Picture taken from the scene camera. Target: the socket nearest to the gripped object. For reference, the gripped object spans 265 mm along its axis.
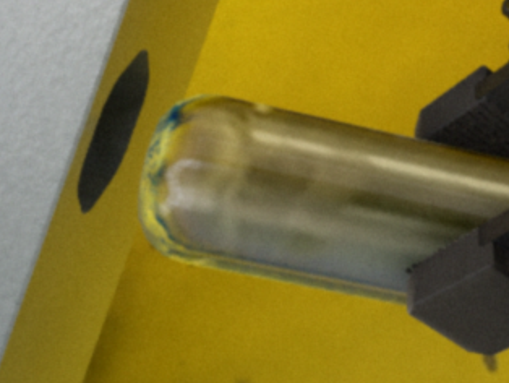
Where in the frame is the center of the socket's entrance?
[115, 131]
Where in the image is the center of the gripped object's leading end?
[145, 166]
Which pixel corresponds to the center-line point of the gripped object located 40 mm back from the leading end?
[382, 215]
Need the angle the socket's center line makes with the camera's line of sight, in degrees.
78 degrees
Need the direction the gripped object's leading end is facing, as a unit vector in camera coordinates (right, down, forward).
[-0.97, -0.22, -0.13]
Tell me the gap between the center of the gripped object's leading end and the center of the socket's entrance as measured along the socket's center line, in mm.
7.8 mm
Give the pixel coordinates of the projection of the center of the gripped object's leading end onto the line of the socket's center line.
[159, 147]
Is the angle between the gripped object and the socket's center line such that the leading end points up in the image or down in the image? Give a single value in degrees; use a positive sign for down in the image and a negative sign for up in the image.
8
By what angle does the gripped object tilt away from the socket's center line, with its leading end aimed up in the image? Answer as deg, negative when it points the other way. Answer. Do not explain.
-8
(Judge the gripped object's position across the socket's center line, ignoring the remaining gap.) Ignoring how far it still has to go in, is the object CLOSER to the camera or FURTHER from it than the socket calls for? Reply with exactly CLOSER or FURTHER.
CLOSER
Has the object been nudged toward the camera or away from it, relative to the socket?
Toward it
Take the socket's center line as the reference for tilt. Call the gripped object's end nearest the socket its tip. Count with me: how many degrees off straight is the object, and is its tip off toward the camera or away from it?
6 degrees, toward the camera.
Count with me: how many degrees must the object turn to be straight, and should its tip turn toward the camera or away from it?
6 degrees, away from the camera.
